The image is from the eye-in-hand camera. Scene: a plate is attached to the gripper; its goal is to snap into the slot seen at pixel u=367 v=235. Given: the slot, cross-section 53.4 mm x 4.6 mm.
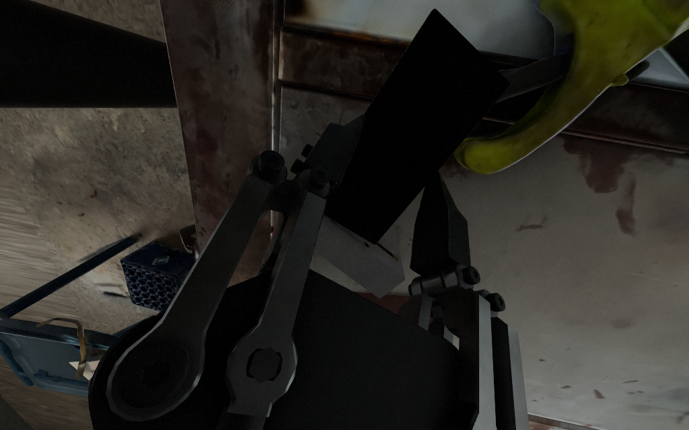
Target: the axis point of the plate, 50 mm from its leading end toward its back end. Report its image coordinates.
(392, 157)

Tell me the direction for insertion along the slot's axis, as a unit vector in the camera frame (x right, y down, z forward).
[-0.63, 0.67, 0.40]

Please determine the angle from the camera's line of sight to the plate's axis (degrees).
68°

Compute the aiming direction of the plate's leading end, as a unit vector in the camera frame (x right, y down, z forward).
[-0.56, 0.76, 0.33]

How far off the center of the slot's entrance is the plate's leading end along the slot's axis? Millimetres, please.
5.3 mm

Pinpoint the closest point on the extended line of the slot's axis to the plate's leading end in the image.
(371, 230)

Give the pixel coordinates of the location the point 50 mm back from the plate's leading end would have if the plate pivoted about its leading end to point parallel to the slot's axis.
(399, 164)

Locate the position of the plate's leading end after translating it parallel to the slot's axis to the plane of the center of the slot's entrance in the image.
(336, 230)

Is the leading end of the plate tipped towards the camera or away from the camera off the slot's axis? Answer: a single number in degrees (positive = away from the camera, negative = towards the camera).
-3

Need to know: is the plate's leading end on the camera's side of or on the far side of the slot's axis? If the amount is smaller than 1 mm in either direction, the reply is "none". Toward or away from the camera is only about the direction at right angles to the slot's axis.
Camera's side

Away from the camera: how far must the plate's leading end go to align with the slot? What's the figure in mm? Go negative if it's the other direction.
+29.0

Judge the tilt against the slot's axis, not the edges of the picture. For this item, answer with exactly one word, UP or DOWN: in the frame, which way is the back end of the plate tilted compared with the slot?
UP

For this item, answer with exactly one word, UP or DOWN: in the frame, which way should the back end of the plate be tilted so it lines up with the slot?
DOWN

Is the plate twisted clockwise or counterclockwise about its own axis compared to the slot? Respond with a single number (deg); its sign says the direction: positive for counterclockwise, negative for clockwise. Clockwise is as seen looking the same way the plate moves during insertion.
+5

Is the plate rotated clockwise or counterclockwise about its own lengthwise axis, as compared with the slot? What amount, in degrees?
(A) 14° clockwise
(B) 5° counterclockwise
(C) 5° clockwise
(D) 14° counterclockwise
B
